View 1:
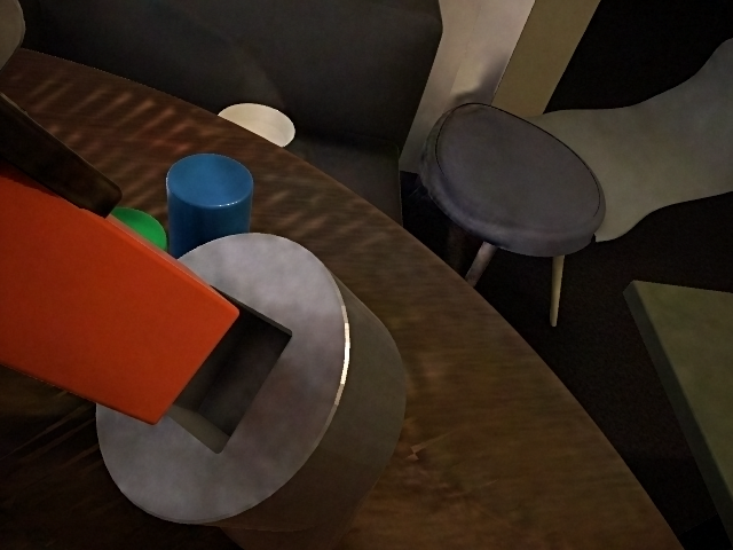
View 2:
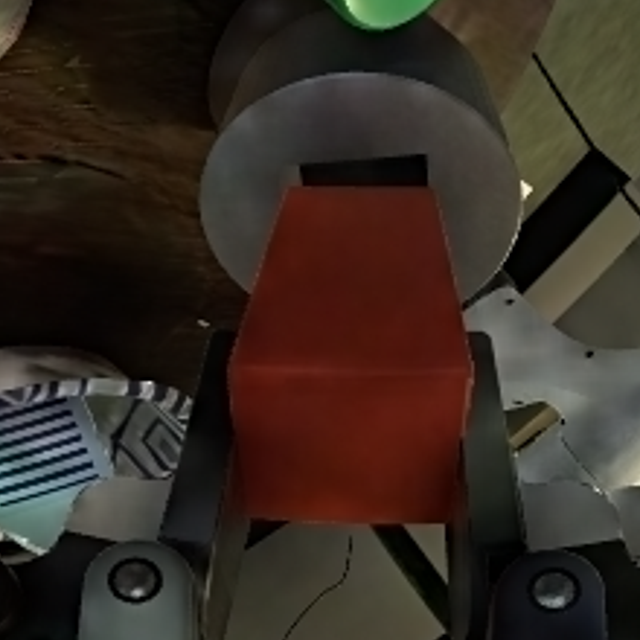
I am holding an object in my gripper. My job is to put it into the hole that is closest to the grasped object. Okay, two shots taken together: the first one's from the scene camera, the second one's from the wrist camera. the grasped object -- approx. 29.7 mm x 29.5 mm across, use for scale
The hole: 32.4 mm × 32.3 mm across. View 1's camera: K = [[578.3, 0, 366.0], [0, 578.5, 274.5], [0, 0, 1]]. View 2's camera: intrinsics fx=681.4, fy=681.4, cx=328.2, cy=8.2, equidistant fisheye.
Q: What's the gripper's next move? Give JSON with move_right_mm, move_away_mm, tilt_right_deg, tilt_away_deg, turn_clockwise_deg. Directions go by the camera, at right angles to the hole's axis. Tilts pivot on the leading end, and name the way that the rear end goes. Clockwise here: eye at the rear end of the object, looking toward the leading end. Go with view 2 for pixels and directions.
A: {"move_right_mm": -0.1, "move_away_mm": 2.1, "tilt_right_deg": 0, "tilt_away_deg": 12, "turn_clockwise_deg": -6}
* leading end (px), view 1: (173, 340)
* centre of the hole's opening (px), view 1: (212, 362)
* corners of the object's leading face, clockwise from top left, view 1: (187, 267), (244, 313), (156, 429), (111, 364)
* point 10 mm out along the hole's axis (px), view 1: (186, 350)
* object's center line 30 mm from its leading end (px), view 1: (55, 275)
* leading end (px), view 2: (359, 251)
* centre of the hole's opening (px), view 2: (360, 221)
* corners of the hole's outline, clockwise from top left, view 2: (276, 165), (429, 153), (436, 269), (299, 278)
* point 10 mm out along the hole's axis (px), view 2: (359, 249)
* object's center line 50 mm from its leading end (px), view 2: (350, 412)
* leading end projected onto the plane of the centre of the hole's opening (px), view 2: (361, 213)
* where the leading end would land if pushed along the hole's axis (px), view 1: (208, 357)
